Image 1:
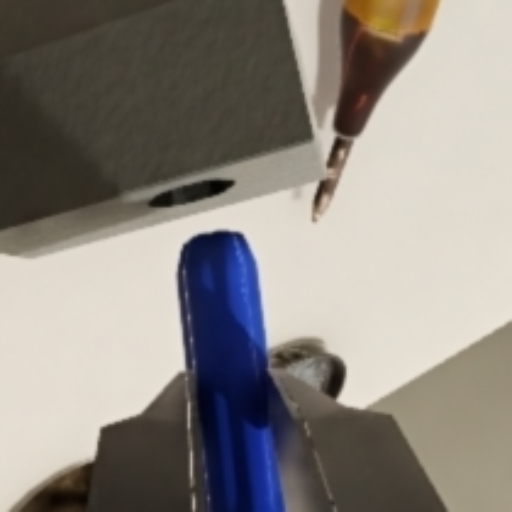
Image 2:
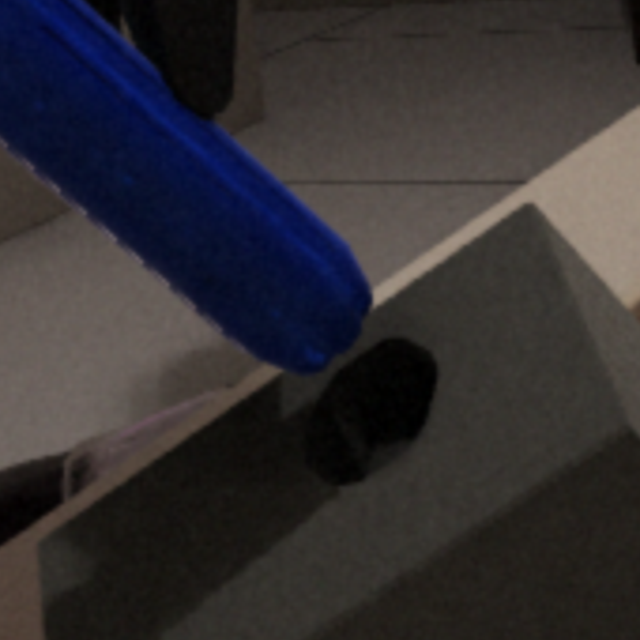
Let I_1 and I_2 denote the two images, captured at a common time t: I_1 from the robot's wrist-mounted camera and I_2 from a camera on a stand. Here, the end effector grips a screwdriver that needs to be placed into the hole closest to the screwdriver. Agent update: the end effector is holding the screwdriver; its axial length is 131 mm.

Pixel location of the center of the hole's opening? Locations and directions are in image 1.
[191, 193]
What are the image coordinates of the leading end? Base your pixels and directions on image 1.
[213, 235]
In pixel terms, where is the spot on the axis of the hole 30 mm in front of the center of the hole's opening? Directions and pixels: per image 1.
[228, 359]
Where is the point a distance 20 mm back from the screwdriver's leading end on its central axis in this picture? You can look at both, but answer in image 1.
[225, 349]
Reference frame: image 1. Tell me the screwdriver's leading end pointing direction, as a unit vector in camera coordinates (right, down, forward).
[-0.11, -0.99, 0.10]
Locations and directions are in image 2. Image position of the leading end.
[336, 334]
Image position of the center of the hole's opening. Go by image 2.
[369, 409]
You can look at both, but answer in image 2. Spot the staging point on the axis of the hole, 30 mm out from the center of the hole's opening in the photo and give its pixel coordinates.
[182, 228]
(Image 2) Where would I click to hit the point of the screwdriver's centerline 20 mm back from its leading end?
[194, 206]
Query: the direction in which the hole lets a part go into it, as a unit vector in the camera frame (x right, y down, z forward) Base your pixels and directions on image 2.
[0.58, 0.66, 0.48]
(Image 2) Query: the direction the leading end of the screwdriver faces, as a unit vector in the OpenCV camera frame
[0.66, 0.66, 0.35]
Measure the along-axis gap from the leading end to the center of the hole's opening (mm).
8
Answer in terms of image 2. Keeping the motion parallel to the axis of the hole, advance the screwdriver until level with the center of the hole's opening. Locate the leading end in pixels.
[386, 382]
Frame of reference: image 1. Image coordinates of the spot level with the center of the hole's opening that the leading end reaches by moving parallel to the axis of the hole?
[202, 188]
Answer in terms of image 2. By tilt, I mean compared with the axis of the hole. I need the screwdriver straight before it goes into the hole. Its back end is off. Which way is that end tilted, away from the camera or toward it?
Away from the camera.
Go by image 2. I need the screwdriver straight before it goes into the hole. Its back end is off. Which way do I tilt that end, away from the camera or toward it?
Toward the camera.
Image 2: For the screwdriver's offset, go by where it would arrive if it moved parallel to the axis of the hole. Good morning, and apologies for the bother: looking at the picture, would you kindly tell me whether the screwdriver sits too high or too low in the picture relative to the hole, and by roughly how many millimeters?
Too high, by 3 mm
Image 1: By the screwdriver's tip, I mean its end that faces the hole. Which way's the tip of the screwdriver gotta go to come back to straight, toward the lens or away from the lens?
Toward
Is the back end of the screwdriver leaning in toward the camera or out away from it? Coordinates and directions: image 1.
toward
